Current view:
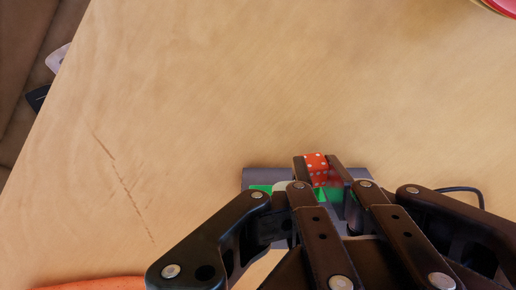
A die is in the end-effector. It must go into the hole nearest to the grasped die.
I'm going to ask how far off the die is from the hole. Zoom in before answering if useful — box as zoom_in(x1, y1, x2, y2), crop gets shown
zoom_in(250, 150, 350, 250)
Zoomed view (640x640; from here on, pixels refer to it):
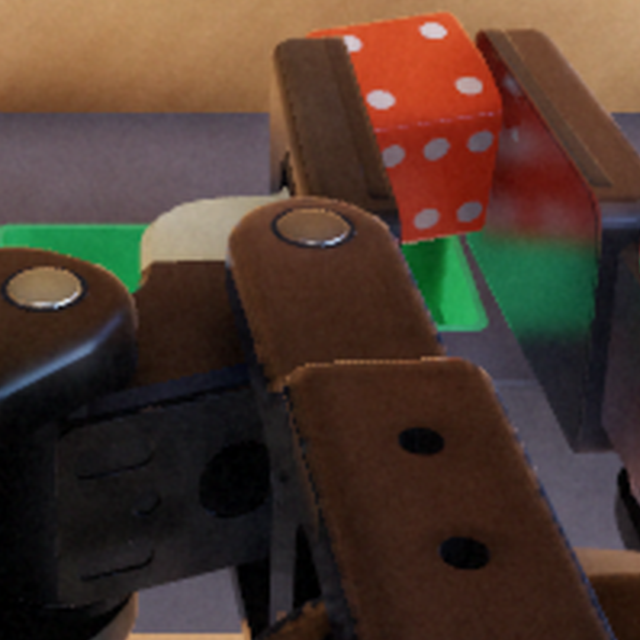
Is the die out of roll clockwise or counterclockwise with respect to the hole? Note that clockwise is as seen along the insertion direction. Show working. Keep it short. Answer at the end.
Across its leading end, its midline runs from [314, 205] to [467, 179]
Matched to the hole, that would run from [310, 193] to [472, 190]
So it's rolled about 12° counterclockwise
So: counterclockwise
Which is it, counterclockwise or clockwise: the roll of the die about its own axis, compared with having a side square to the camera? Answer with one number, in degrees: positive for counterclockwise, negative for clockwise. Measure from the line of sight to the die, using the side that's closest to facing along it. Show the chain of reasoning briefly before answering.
Across its leading end, its midline runs from [314, 205] to [467, 179]
Square to the camera, that would run from [310, 180] to [474, 204]
So it's rolled about 26° counterclockwise
So: 26
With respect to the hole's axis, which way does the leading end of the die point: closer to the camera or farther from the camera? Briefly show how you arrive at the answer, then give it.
If it were straight, the die would be seen about 57° from end-on
It's seen about 49° from end-on
Its tail end leans 57 - 49 = 8° closer to the camera, so its leading end points farther from the camera
So: farther
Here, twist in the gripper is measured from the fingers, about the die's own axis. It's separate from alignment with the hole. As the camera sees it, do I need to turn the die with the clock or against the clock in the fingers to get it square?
with
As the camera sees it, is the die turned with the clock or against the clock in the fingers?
against
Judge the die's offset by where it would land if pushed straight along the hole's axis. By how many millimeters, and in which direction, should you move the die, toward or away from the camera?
3.3 mm away from the camera
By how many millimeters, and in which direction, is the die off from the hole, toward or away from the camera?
3.3 mm toward the camera
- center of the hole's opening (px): [383, 275]
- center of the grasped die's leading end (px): [391, 192]
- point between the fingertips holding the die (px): [401, 127]
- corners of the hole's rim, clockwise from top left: [292, 228], [447, 228], [481, 325], [313, 325]
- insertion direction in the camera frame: [-0.01, 0.89, 0.45]
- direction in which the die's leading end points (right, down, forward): [0.02, 0.82, 0.58]
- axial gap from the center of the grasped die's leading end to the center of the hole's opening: 11.9 mm
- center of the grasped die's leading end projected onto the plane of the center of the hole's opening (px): [380, 294]
